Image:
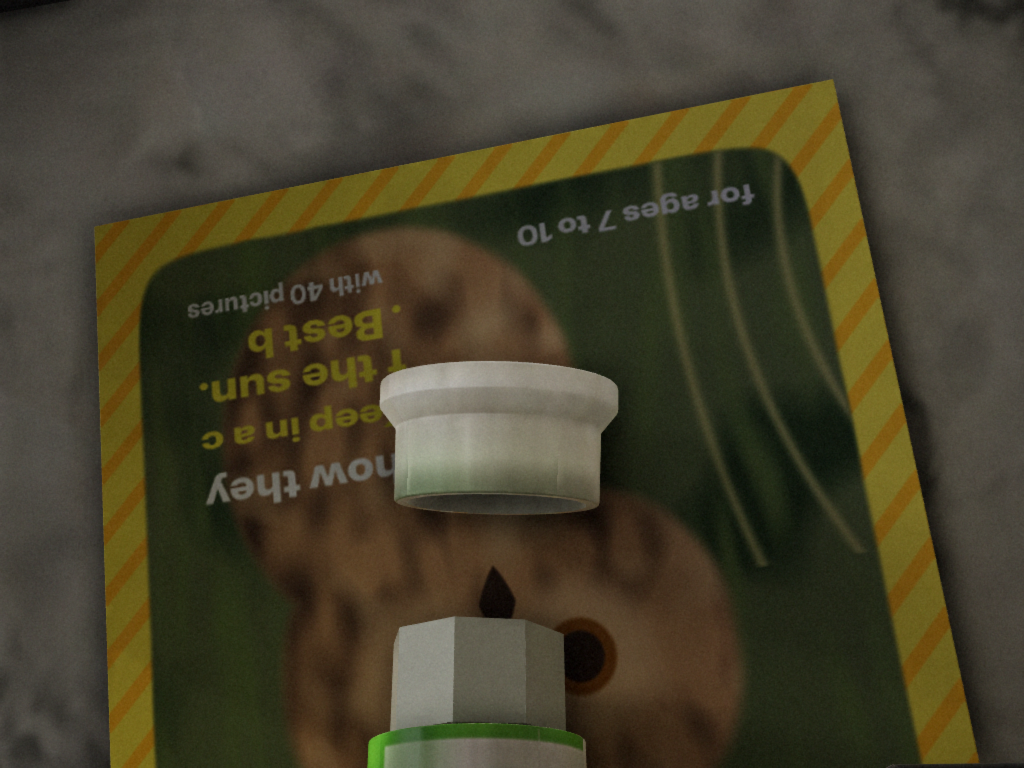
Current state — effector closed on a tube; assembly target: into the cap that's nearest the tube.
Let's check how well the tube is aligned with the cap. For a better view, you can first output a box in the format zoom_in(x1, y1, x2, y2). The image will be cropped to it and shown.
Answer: zoom_in(190, 368, 590, 768)
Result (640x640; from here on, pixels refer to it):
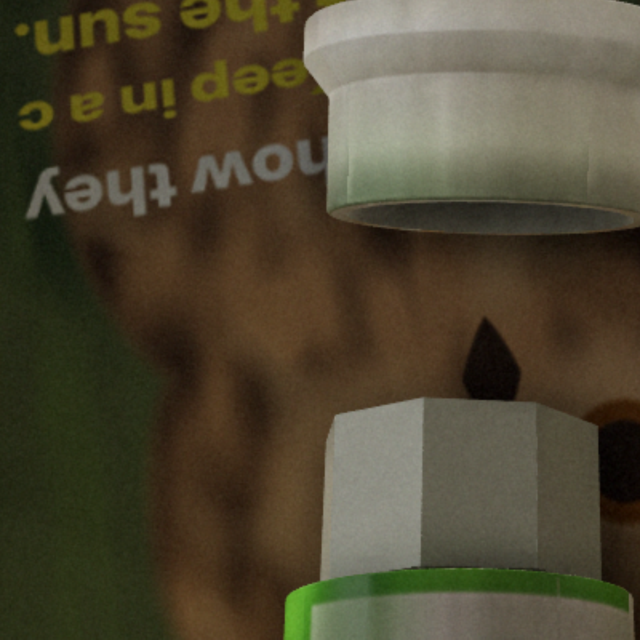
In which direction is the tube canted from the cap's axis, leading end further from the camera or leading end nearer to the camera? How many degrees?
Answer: 14.6° further
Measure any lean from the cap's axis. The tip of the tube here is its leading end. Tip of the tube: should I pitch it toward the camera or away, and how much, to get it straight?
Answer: Toward, 14.6°
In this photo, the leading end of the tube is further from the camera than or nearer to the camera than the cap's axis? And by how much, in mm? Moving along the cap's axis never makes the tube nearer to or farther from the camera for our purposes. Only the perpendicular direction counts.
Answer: 0.1 mm nearer
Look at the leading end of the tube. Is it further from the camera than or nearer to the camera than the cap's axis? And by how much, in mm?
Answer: 0.1 mm nearer
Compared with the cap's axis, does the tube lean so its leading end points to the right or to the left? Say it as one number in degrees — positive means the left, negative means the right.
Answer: +1.2
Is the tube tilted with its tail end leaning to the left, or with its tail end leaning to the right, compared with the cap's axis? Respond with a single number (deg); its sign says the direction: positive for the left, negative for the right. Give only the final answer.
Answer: -1.2
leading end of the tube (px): [460, 433]
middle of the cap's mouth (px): [490, 218]
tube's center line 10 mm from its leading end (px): [459, 551]
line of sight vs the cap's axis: 83.9°
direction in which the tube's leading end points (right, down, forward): [-0.01, -0.90, 0.45]
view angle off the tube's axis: 75.7°
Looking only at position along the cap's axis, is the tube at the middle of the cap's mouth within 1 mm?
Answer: no
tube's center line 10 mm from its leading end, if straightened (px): [456, 553]
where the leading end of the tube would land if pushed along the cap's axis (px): [465, 217]
